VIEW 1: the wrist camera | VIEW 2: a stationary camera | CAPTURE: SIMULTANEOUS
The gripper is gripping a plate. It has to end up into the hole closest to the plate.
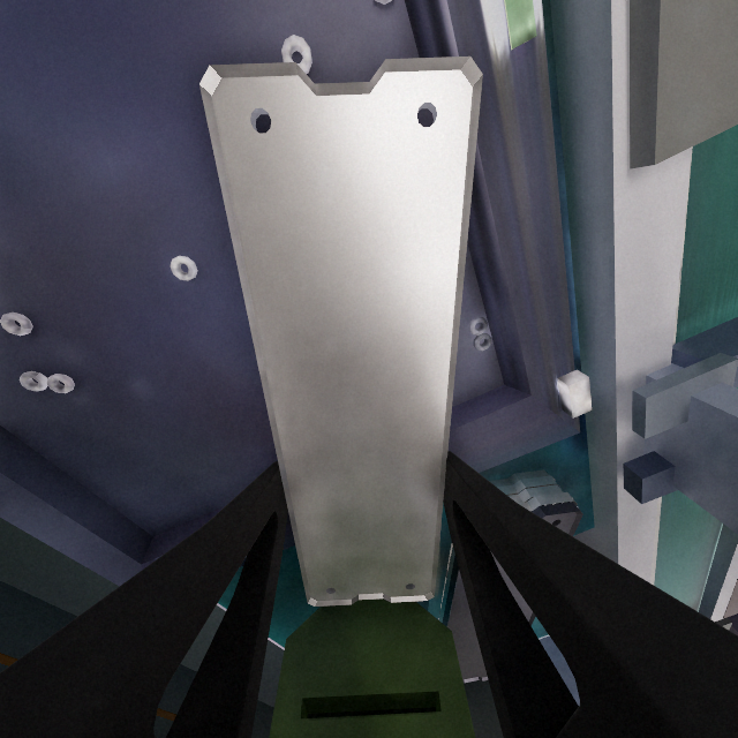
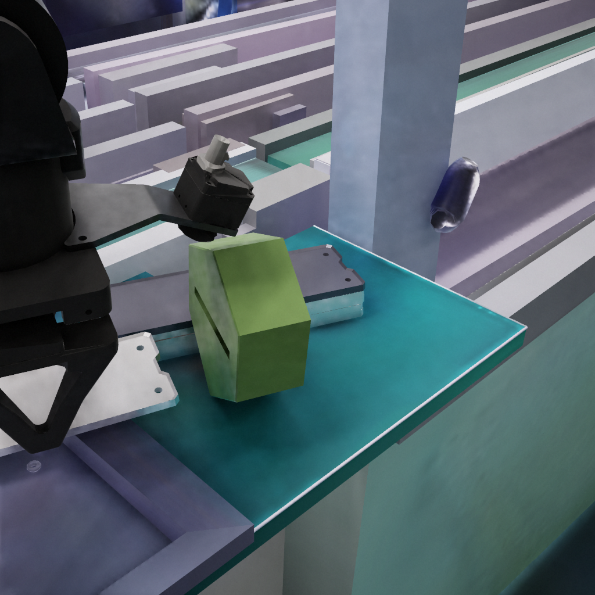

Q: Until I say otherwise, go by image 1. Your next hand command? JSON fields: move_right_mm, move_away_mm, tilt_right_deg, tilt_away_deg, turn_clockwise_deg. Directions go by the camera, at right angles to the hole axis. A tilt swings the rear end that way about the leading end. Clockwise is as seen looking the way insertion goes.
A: {"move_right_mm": -2.4, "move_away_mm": -24.1, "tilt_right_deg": 0, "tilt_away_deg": -3, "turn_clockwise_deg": 0}
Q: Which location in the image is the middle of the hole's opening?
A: [370, 704]
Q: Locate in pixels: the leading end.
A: [371, 598]
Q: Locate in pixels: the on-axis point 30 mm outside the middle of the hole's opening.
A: [368, 671]
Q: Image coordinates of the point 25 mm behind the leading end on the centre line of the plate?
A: [369, 559]
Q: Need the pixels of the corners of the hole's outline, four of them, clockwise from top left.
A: [302, 698], [438, 691], [442, 711], [299, 718]
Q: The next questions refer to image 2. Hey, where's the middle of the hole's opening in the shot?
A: [211, 321]
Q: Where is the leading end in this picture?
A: [164, 365]
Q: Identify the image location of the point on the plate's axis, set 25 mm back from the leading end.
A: [115, 379]
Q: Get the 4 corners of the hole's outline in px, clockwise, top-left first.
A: [194, 285], [229, 351], [229, 360], [194, 293]
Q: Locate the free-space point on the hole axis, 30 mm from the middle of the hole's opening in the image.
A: [151, 334]
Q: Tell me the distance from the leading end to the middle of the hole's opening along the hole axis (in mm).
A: 23.6
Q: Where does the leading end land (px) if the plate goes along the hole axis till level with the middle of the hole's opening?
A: [209, 355]
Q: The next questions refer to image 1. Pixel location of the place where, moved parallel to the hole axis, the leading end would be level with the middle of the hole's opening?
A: [372, 626]
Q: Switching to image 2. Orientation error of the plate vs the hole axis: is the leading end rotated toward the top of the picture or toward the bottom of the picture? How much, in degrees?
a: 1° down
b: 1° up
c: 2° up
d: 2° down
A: c
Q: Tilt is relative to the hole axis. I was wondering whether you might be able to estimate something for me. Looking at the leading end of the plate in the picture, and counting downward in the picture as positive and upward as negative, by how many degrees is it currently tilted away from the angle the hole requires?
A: -2°
